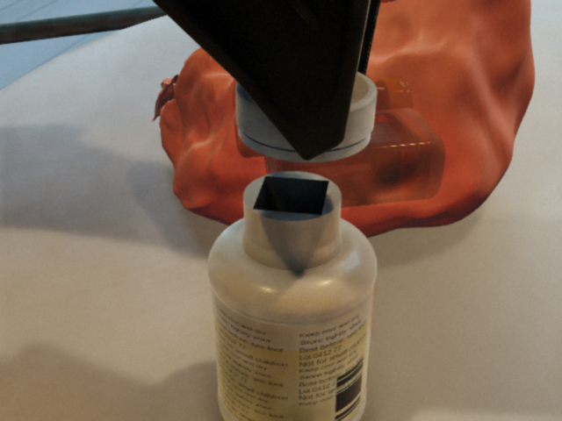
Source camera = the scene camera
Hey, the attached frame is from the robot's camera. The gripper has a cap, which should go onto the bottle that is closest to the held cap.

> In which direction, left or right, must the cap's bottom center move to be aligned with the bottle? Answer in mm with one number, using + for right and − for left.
-4

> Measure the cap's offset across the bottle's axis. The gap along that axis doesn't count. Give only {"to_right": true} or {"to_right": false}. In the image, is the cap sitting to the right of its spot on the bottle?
{"to_right": true}

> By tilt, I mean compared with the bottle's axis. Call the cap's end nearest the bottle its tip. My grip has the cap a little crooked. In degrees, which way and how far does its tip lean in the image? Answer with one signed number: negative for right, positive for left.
2°

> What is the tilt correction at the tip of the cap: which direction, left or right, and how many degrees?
Right, 2°

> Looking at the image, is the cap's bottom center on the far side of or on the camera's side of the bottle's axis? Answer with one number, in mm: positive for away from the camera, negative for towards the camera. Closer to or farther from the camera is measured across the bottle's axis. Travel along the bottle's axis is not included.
-5

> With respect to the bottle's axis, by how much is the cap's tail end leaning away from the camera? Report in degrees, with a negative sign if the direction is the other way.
0
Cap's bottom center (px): (304, 131)
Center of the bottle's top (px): (292, 194)
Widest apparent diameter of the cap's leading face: 132 px
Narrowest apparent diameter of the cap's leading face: 57 px
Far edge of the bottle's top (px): (292, 170)
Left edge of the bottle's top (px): (242, 194)
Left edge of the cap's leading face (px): (238, 129)
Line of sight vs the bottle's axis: 60°
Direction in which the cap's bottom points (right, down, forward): [-0.02, 0.85, 0.53]
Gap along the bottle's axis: 24 mm
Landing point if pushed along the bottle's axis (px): (303, 203)
